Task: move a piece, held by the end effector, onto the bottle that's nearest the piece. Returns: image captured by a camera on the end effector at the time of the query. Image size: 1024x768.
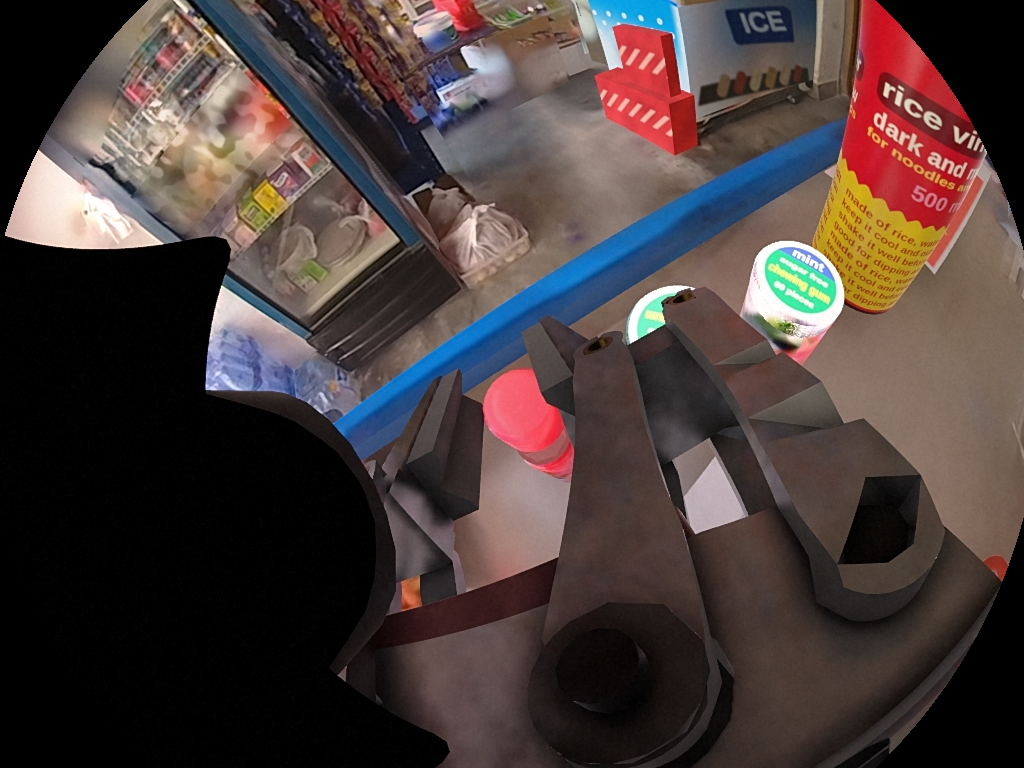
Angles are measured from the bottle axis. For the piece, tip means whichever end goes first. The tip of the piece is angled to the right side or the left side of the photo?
It is angled to the left side.
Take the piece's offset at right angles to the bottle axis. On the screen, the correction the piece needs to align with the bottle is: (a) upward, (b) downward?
(b) downward
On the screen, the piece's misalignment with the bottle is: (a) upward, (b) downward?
(a) upward
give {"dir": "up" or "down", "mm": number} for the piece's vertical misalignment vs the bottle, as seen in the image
{"dir": "up", "mm": 2.7}
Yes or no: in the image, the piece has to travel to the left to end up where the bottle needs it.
Yes
